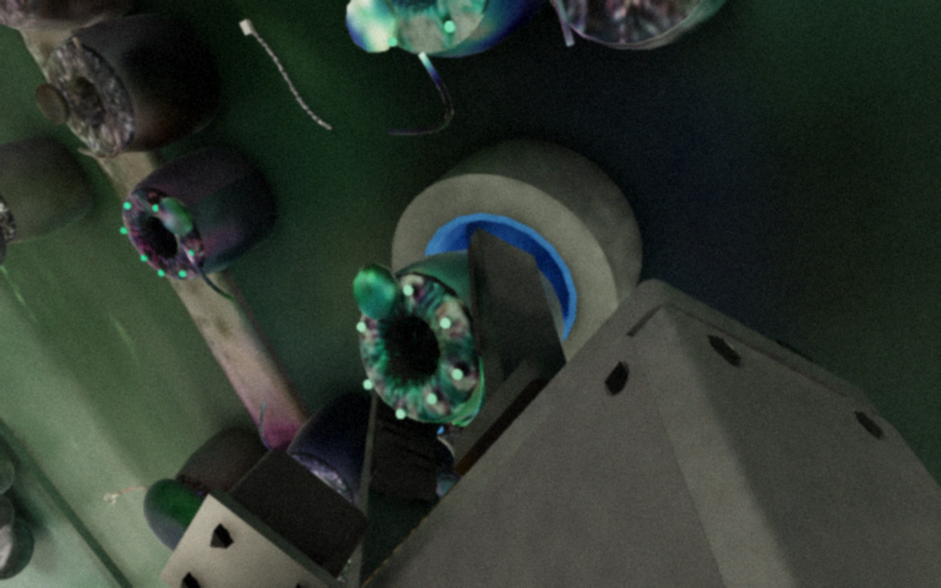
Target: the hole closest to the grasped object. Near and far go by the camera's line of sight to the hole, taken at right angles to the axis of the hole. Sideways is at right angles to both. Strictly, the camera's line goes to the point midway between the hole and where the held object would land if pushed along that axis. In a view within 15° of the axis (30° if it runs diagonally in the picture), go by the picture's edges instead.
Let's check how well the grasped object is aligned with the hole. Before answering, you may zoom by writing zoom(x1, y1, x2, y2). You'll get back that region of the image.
zoom(280, 188, 680, 588)
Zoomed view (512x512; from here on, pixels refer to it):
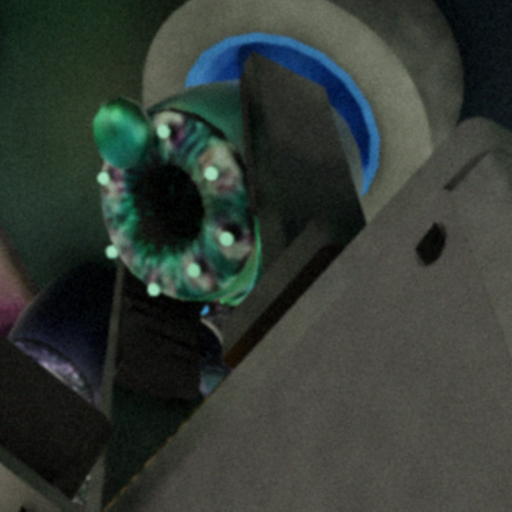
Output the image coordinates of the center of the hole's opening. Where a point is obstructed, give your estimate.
[276, 131]
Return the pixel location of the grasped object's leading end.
[282, 171]
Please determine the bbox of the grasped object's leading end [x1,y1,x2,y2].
[208, 79, 365, 260]
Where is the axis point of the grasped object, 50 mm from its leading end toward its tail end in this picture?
[159, 209]
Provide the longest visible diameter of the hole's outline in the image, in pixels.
196 px
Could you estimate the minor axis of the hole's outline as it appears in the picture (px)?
153 px
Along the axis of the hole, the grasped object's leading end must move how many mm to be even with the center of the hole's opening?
10 mm
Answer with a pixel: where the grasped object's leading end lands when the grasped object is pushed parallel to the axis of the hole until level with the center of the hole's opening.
[296, 153]
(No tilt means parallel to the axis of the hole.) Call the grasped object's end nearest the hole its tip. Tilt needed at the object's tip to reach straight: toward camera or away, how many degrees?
Toward, 11°
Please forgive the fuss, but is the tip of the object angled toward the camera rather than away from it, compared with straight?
No
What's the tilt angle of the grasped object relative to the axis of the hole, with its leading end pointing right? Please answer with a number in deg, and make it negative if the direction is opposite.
19
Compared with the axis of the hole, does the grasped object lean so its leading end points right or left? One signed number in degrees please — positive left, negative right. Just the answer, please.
-19
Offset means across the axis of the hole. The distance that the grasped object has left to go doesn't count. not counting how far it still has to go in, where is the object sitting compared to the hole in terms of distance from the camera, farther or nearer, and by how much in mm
farther, 2 mm
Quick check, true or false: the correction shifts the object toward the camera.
True
